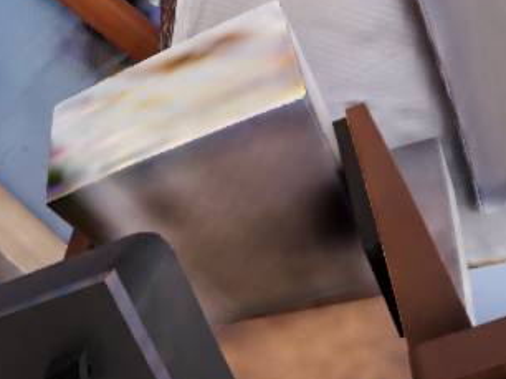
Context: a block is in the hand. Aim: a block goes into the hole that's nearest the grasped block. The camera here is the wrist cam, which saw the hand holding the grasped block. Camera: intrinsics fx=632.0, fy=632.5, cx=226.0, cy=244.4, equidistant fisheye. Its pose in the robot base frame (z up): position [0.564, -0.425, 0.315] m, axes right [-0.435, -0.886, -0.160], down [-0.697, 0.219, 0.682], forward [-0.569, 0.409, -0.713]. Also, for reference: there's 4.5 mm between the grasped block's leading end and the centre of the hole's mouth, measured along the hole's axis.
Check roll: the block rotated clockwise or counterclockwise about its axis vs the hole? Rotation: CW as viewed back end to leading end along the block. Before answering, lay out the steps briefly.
Across its leading end, its midline runs from (198, 293) to (374, 236)
Matched to the hole, that would run from (198, 281) to (376, 249)
So it's rolled about 9° counterclockwise
Answer: Counterclockwise
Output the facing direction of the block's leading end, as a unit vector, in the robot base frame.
[-0.95, 0.07, -0.30]
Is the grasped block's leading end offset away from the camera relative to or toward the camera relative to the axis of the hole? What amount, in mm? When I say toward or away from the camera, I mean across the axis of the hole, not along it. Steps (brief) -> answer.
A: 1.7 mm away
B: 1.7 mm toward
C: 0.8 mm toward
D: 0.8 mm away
Leading end at (283, 266), hole at (297, 269)
Gap along the axis ≈ 4.5 mm
Pushed straight in, it lands at (290, 277)
Its miss has a component of 4.3 px toward the camera
Scale that way ≈ 2.46 px/mm
Offset = 4.3 / 2.46 = 1.7 mm
Answer: B
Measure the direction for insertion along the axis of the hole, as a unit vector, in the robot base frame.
[-1.00, 0.00, 0.00]
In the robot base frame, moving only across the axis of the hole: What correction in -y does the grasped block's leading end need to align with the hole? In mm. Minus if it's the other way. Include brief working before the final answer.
Move right ≈ 2.7 mm, along [0.00, -0.91, -0.42]
Move away from the camera ≈ 1.7 mm, along [0.00, 0.42, -0.91]
y: 2.7 × -0.91 + 1.7 × 0.42 = -1.7 mm
Answer: 1.7
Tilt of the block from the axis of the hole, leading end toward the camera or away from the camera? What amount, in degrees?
Away, 18°
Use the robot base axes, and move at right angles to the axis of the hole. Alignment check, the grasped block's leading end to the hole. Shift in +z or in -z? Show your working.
Move right ≈ 2.7 mm, along [0.00, -0.91, -0.42]
Move away from the camera ≈ 1.7 mm, along [0.00, 0.42, -0.91]
z: 2.7 × -0.42 + 1.7 × -0.91 = -2.7 mm
Answer: -z
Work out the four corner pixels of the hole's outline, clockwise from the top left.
(216, 250), (394, 205), (399, 292), (196, 332)
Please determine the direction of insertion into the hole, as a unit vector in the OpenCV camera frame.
[0.44, 0.70, 0.57]
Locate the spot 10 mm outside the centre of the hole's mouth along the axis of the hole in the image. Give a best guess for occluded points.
(282, 242)
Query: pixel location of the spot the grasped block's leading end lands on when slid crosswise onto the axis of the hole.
(290, 257)
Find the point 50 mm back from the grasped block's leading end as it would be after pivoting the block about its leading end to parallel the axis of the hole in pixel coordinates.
(193, 106)
